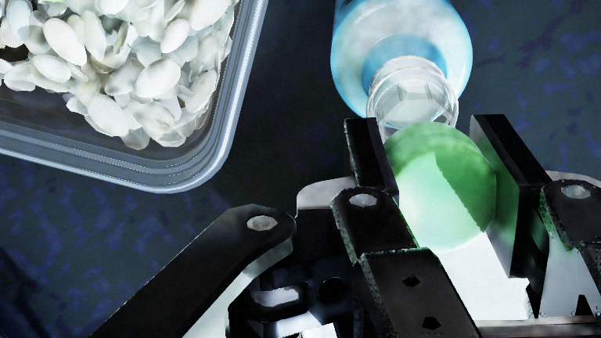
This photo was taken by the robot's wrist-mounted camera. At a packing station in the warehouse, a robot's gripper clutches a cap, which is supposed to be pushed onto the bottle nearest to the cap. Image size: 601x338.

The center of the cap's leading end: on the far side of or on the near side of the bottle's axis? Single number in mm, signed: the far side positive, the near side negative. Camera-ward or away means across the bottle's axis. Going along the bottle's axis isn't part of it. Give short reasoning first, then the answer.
Leading end at [425, 172], bottle at [417, 135]
Gap along the axis ≈ 18.1 mm
Pushed straight on, it lands at [418, 142]
Its miss has a component of 7.3 px to the far side
Scale that way ≈ 3.57 px/mm
Offset = 7.3 / 3.57 = 2.0 mm
So: 2.0
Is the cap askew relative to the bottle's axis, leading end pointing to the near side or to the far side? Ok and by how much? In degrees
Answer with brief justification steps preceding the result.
If it were straight, the cap would be seen about 26° from end-on
It's seen about 23° from end-on
Its rear end leans 26 - 23 = 3° to the near side, so its leading end points to the far side
So: 3° to the far side
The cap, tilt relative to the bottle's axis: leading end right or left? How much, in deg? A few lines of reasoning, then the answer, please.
Leading end at [425, 172]
10 mm back along its center line: [433, 187]
If it were straight, that would be at [429, 191]
The difference has a component of 5.2 px right
At about 4.56 px/mm, that's 5.2 / 4.56 = 1.1 mm
Its rear end leans asin(1.1 / 10) = 6° that way, so its leading end points left
So: 6° left
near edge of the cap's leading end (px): [413, 122]
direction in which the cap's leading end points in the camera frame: [-0.03, -0.33, 0.94]
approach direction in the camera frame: [0.06, -0.42, 0.90]
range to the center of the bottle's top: 18.8 cm
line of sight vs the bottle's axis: 23°
